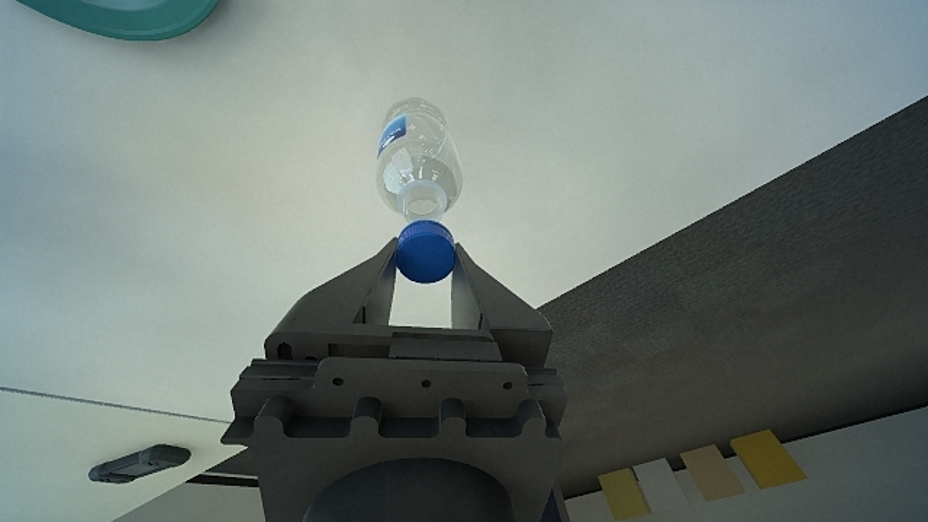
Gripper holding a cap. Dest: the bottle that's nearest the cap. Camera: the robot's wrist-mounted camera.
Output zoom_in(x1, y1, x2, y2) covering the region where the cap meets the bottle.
zoom_in(350, 150, 500, 300)
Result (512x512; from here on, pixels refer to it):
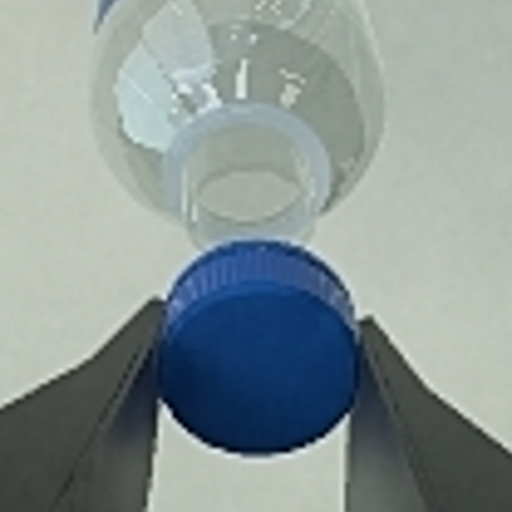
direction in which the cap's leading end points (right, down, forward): [-0.11, -0.53, 0.84]
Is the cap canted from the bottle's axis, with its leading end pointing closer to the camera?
no
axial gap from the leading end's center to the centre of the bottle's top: 32 mm
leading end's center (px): (260, 327)
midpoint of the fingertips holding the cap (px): (268, 345)
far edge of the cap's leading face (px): (266, 407)
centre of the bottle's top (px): (251, 218)
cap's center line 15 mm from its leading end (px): (260, 377)
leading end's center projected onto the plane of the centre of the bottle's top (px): (249, 208)
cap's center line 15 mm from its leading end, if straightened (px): (265, 394)
